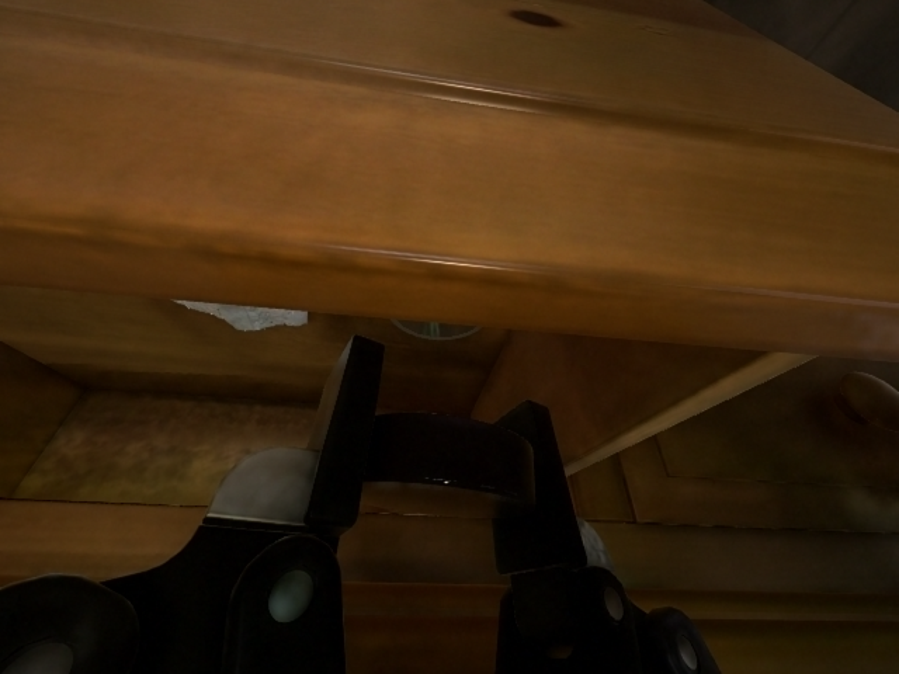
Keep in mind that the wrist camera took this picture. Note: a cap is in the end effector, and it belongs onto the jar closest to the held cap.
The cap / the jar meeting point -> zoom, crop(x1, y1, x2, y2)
crop(170, 130, 630, 590)
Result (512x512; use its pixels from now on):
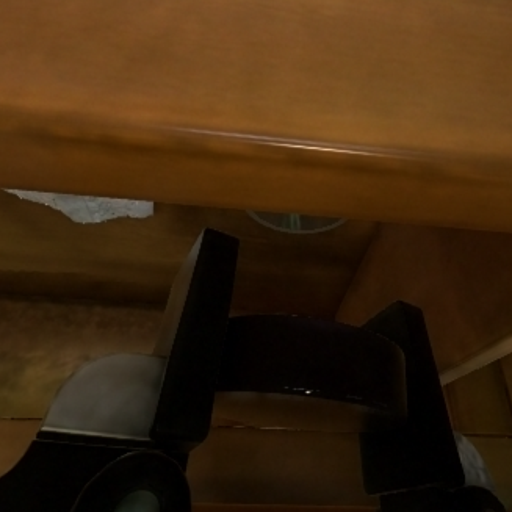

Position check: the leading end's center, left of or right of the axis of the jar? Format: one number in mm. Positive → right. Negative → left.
2

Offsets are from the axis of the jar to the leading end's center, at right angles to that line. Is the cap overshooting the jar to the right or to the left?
right

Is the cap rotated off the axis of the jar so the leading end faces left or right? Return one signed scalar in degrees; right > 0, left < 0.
4

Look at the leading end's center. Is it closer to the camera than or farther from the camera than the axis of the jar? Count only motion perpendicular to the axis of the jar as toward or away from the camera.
closer

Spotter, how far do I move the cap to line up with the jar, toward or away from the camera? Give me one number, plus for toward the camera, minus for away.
-11 mm
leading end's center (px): [298, 353]
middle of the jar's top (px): [299, 200]
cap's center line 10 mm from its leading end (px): [293, 404]
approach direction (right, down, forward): [0.02, -0.82, 0.57]
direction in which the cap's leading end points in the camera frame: [0.08, -0.82, 0.57]

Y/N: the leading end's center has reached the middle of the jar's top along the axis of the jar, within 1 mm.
no
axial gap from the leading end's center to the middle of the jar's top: 51 mm
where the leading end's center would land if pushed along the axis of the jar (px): [306, 178]
